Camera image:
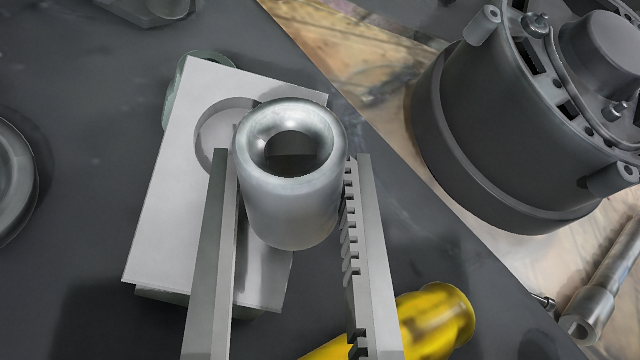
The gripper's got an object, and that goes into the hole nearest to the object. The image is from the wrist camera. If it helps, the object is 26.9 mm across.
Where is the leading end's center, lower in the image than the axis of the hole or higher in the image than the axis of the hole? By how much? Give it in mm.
lower, 21.9 mm
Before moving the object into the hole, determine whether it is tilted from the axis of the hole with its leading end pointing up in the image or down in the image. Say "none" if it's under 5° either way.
down
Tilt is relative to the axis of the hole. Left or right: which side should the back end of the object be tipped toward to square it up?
Right
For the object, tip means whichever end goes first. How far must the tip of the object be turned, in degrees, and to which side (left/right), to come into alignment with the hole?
9.4 degrees, left
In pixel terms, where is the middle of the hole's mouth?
(240, 140)
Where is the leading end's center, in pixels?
(293, 207)
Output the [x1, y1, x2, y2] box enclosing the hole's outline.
[193, 96, 286, 186]
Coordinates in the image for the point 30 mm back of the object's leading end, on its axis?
(290, 150)
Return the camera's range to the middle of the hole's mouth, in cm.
15.4 cm
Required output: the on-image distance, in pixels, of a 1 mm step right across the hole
3.2
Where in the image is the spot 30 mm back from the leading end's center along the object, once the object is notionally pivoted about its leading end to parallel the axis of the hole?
(312, 191)
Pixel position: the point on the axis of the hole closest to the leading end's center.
(242, 132)
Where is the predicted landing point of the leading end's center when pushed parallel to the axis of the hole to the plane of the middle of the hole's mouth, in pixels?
(288, 211)
